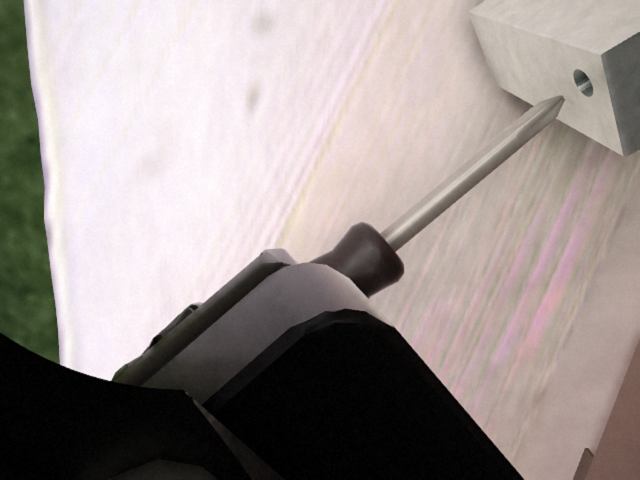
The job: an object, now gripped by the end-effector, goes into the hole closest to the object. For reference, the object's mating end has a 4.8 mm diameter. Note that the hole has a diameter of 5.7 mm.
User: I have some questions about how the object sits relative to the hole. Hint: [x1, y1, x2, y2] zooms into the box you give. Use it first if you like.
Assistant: [380, 0, 630, 250]
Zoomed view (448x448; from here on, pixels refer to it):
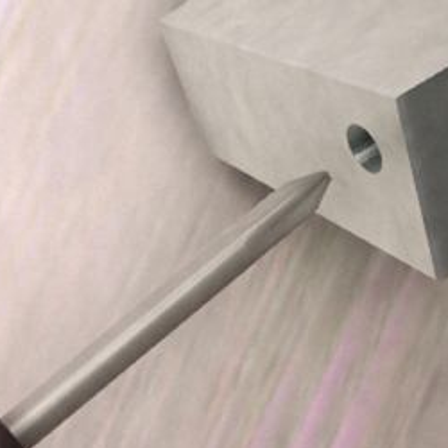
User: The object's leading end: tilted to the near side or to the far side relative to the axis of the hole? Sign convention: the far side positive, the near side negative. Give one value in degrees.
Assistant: 8
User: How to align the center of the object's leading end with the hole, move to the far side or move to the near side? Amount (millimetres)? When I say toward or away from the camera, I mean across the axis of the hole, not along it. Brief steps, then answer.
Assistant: Leading end at (328, 173), hole at (364, 148)
Gap along the axis ≈ 2.1 mm
Pushed straight in, it lands at (345, 163)
Its miss has a component of 23.0 px to the far side
Scale that way ≈ 4.25 px/mm
Offset = 23.0 / 4.25 = 5.4 mm
So: near side, 5.4 mm
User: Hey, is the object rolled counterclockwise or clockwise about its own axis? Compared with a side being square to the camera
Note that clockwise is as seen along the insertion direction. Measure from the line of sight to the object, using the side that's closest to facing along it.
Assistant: clockwise
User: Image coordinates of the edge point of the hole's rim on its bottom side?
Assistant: (378, 173)
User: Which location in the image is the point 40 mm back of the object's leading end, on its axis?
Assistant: (46, 408)
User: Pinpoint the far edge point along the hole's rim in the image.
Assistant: (353, 155)
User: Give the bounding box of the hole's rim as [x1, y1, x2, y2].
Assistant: [346, 123, 382, 173]
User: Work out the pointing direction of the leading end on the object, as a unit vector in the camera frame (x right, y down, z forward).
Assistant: [0.77, -0.64, -0.02]
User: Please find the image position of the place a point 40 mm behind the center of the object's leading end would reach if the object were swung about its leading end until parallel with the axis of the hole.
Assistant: (8, 361)
